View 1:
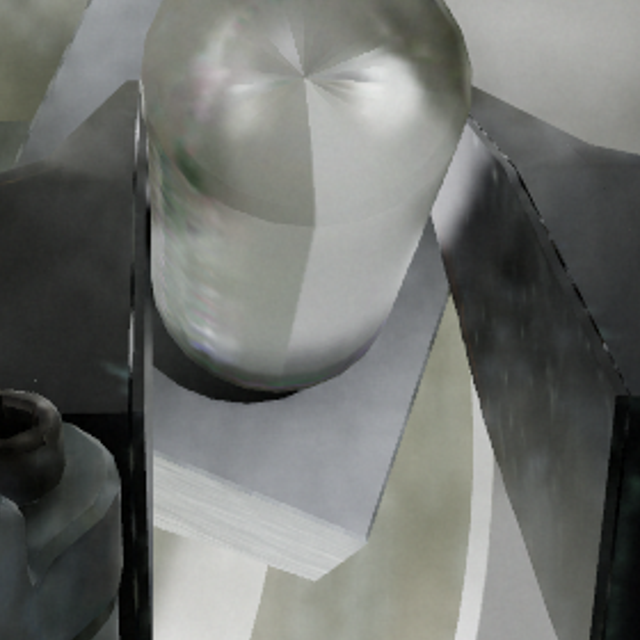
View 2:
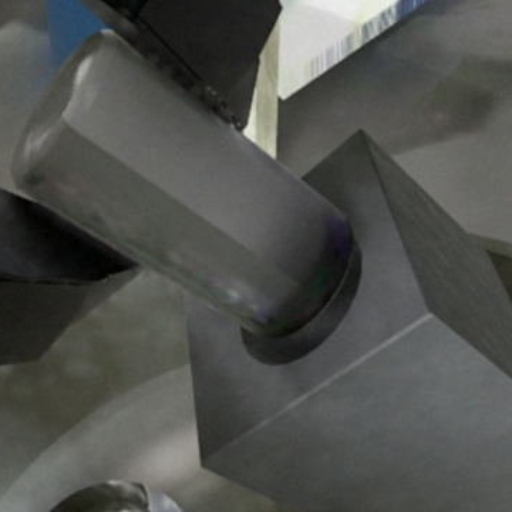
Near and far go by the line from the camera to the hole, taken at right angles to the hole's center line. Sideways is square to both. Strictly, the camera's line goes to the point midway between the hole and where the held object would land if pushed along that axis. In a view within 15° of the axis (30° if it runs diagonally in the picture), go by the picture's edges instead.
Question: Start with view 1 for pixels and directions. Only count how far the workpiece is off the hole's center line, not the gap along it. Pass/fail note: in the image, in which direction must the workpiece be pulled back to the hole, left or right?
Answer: Left

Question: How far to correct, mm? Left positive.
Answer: 2.8 mm

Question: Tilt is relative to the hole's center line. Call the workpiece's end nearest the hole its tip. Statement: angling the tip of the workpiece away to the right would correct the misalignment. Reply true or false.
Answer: false

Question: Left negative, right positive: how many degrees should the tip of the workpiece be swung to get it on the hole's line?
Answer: -3°

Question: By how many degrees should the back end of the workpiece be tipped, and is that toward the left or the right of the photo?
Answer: 3°, toward the right.

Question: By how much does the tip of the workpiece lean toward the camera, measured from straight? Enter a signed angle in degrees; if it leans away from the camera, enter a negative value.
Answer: 3°

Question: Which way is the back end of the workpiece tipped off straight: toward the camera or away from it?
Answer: The back end is tipped away from the camera.

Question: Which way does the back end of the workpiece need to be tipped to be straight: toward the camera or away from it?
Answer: The back end needs to be tipped toward the camera.
